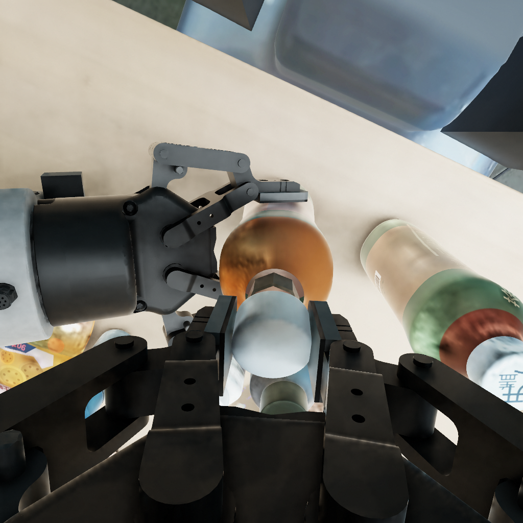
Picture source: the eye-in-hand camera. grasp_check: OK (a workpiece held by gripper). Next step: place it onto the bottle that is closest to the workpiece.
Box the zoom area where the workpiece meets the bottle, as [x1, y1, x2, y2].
[210, 240, 370, 400]
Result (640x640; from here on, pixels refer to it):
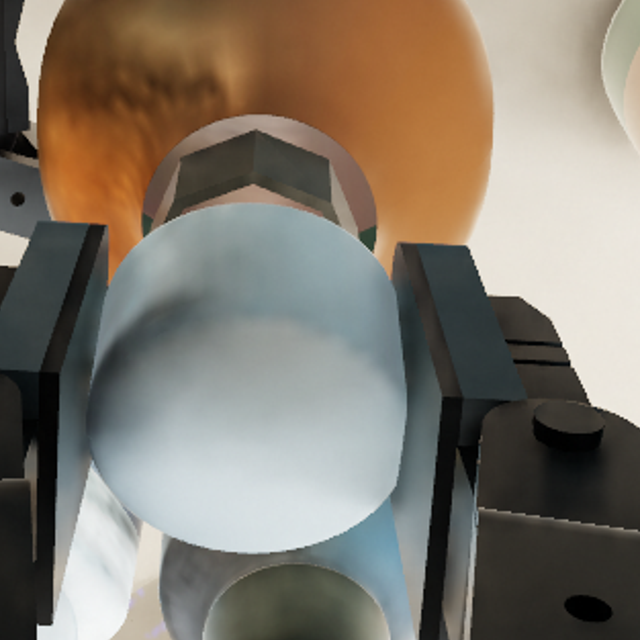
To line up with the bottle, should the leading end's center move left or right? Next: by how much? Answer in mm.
0.2 mm left
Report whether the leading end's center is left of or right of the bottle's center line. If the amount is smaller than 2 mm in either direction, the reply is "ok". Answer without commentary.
ok
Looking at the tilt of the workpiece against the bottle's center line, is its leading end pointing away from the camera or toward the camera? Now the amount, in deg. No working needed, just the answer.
12.1° toward
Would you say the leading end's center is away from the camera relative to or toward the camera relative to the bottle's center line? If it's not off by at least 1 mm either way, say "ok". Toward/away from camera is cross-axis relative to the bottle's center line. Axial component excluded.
toward
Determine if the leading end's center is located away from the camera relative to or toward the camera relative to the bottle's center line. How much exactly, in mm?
3.5 mm toward
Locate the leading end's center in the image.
(251, 321)
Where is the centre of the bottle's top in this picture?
(251, 274)
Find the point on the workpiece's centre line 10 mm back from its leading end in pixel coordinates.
(249, 388)
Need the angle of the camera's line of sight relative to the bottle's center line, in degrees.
24.9
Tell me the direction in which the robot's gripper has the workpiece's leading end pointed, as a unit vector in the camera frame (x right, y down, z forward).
[0.04, -0.50, 0.86]
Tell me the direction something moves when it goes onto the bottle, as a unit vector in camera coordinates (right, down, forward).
[0.05, -0.31, 0.95]
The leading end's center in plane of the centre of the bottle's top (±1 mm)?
no
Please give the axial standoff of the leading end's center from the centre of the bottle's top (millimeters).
18.6
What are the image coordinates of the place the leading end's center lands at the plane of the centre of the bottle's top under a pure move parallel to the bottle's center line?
(255, 245)
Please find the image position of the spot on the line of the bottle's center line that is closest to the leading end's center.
(247, 352)
